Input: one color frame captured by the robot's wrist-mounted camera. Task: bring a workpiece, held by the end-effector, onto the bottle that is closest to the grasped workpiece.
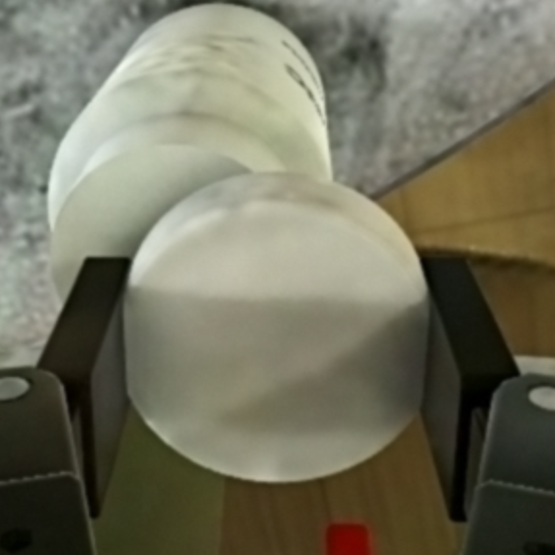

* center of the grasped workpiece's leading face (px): x=275, y=312
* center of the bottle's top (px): x=176, y=266
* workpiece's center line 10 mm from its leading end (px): x=274, y=344
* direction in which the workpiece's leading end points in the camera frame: [0.06, -0.42, 0.91]
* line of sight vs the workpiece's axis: 28°
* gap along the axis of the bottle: 4.6 mm
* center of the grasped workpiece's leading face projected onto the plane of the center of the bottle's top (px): x=276, y=299
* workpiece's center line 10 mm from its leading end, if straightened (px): x=274, y=344
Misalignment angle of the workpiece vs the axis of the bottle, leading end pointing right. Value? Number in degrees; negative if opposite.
0
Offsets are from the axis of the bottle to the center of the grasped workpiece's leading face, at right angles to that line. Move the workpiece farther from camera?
No
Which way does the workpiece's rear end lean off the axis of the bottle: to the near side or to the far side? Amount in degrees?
0°
